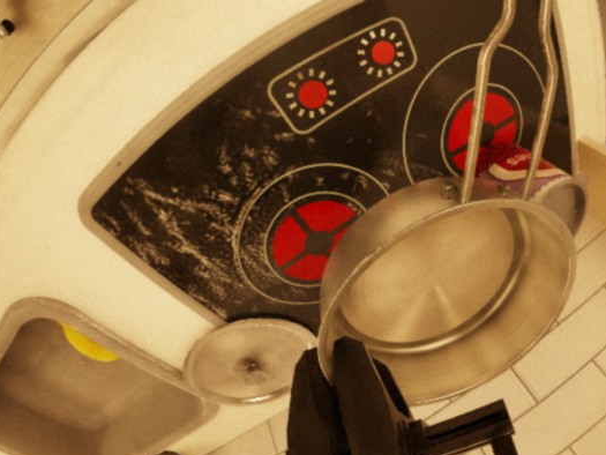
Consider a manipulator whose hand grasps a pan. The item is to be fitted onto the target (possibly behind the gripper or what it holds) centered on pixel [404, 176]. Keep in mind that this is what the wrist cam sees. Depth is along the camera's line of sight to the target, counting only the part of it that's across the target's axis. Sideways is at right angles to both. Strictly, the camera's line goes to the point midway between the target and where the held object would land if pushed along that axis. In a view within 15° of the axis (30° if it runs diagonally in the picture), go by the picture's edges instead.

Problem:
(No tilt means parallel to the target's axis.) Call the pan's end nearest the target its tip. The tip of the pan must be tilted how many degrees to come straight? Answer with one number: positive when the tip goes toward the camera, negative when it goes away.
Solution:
+7°
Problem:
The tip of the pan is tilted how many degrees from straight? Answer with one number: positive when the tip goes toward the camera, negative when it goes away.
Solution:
-7°
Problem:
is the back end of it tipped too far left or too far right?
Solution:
left
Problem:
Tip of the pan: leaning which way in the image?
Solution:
Right
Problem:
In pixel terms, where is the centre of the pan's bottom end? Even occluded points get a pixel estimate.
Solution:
(431,276)
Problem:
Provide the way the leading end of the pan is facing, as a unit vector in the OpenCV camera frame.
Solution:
[-0.23, -0.62, 0.75]
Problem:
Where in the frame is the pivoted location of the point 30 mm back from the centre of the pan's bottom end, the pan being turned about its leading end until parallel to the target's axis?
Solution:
(474,329)
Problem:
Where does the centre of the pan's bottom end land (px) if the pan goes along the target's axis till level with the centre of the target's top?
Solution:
(367,200)
